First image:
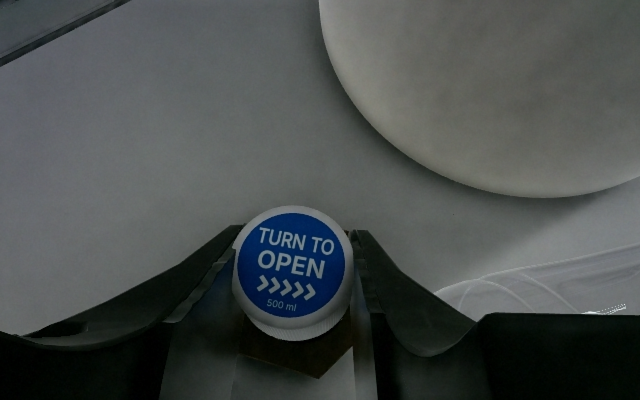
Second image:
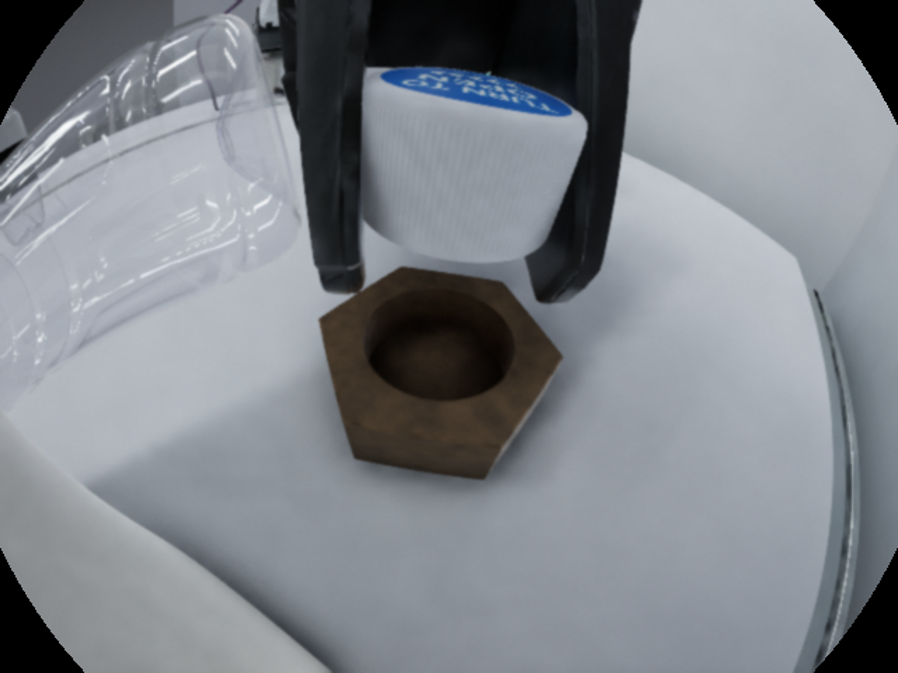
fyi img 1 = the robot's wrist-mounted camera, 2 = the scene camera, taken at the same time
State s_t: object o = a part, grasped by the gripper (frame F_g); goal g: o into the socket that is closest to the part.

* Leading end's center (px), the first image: (295, 282)
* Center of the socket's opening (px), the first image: (299, 291)
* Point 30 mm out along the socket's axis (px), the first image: (295, 280)
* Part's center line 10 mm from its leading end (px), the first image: (293, 272)
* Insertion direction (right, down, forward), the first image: [-0.01, 0.26, 0.96]
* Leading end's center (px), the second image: (455, 200)
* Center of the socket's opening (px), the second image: (439, 336)
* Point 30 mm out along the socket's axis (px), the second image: (456, 198)
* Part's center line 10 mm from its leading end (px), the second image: (467, 141)
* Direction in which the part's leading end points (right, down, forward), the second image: [-0.15, 0.60, 0.78]
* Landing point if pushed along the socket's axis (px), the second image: (439, 334)
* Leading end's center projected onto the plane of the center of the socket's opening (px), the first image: (299, 293)

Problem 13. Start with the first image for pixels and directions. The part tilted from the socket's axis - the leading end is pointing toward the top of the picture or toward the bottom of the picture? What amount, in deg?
7° down

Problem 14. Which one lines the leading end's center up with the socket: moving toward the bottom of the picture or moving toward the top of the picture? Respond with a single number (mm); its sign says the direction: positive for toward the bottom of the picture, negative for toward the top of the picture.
-0.4

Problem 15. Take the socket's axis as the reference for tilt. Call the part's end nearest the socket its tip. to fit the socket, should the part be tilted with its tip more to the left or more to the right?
left

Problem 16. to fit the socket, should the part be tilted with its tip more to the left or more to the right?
left

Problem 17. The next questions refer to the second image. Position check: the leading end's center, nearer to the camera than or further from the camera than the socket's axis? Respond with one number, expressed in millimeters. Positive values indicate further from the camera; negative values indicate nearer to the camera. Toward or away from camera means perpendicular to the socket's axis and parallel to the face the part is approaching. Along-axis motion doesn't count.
0.4

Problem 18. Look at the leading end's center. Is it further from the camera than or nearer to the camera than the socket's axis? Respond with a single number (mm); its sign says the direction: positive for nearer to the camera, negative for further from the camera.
-0.4

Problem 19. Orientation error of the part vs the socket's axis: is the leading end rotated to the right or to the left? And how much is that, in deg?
3° left

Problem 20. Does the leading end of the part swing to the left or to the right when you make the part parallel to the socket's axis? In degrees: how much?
3° right
